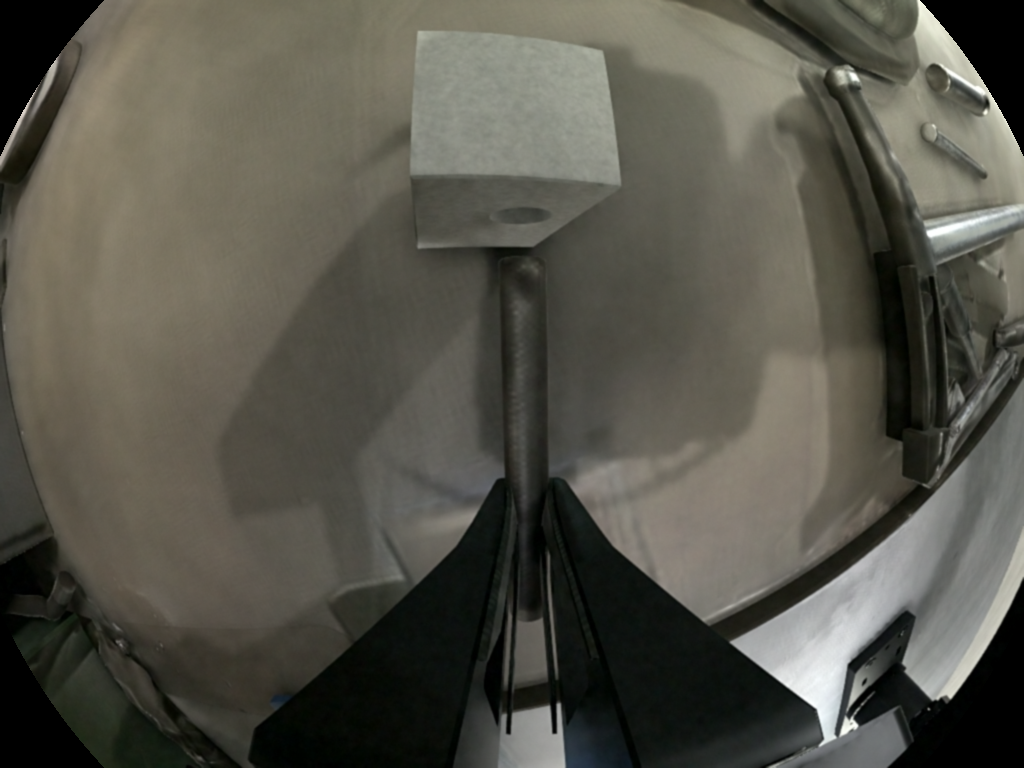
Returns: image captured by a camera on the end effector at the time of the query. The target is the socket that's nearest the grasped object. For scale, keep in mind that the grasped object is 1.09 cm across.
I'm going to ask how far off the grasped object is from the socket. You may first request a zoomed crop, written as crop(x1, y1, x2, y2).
crop(390, 110, 680, 400)
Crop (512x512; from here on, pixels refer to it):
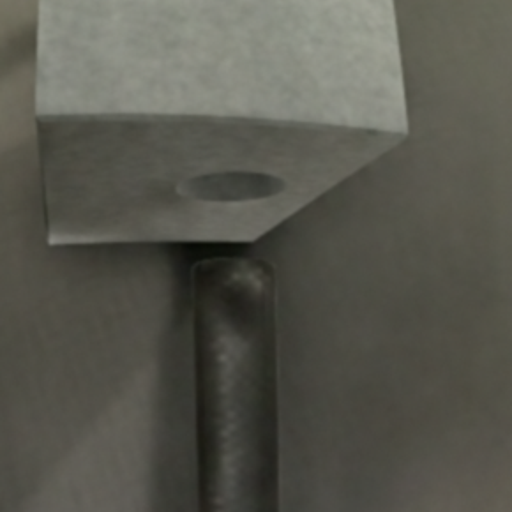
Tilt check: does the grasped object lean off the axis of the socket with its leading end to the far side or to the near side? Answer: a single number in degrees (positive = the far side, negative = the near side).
0
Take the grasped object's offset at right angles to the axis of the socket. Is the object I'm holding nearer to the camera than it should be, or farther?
It's nearer than it should be.
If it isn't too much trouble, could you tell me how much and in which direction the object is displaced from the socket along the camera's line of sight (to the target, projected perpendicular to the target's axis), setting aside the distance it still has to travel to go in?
4 mm toward the camera
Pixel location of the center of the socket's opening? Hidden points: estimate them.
(231, 187)
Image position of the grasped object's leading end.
(233, 263)
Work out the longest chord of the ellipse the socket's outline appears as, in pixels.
112
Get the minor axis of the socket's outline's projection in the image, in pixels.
29
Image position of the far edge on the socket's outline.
(231, 201)
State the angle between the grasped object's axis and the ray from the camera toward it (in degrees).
80
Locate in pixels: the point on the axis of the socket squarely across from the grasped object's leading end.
(234, 268)
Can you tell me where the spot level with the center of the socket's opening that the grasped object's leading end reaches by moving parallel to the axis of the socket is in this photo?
(229, 179)
